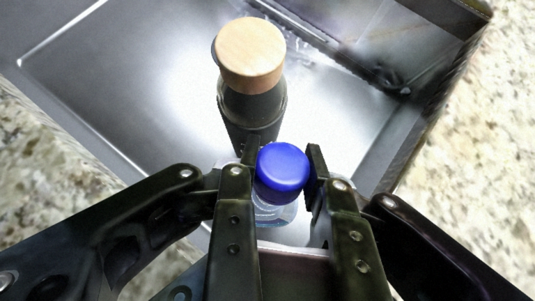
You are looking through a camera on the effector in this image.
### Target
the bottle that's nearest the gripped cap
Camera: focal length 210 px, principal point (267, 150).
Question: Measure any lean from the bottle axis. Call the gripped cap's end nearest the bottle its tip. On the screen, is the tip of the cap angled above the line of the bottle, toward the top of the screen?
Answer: No
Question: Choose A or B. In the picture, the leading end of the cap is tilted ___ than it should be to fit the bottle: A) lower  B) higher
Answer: A
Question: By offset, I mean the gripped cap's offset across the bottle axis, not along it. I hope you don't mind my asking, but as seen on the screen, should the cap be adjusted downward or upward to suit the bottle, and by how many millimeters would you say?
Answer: Downward, 2.4 mm
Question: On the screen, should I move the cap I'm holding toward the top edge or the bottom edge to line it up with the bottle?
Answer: bottom
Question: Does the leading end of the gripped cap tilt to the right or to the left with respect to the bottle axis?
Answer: Left
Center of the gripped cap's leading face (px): (277, 180)
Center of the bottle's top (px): (270, 190)
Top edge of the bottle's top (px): (270, 173)
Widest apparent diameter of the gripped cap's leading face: 52 px
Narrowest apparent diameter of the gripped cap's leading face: 46 px
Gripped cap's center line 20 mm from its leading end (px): (282, 164)
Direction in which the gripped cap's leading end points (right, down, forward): [-0.11, 0.55, 0.83]
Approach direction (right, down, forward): [-0.05, 0.27, 0.96]
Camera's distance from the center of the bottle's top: 16.7 cm
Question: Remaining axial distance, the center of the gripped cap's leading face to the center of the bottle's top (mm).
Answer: Can't tell exactly when looking along the axis: about 24 to 41 mm. A side view would help.
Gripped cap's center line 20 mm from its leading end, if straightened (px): (280, 175)
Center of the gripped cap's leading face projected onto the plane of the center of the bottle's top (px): (272, 187)
